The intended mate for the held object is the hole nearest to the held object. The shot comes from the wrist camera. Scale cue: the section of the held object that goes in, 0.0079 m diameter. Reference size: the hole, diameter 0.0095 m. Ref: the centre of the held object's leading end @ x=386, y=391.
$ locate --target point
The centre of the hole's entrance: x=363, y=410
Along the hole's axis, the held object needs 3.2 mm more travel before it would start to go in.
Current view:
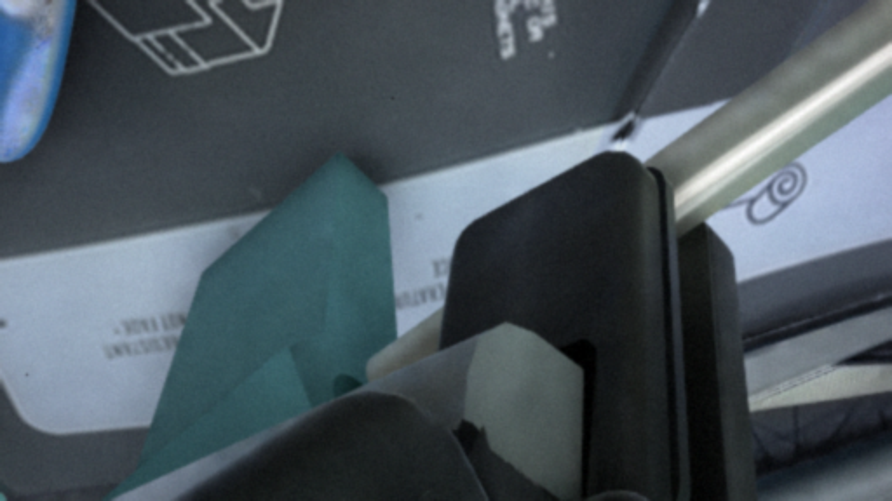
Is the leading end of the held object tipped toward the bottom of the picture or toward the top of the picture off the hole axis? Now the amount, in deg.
up, 3°
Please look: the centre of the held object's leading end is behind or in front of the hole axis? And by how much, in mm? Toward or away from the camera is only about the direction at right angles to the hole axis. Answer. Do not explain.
behind, 0.4 mm
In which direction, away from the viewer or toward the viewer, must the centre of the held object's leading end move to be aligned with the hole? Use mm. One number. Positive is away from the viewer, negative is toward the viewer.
-0.4
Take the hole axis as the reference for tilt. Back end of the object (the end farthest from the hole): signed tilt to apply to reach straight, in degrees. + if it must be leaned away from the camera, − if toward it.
4°
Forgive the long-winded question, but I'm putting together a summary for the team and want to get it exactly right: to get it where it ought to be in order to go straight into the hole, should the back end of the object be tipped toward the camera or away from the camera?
Away
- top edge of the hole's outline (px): x=336, y=375
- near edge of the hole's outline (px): x=348, y=422
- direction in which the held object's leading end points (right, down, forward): [-0.76, 0.56, 0.33]
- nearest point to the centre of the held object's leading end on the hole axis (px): x=385, y=393
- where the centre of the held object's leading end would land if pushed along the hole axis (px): x=364, y=408
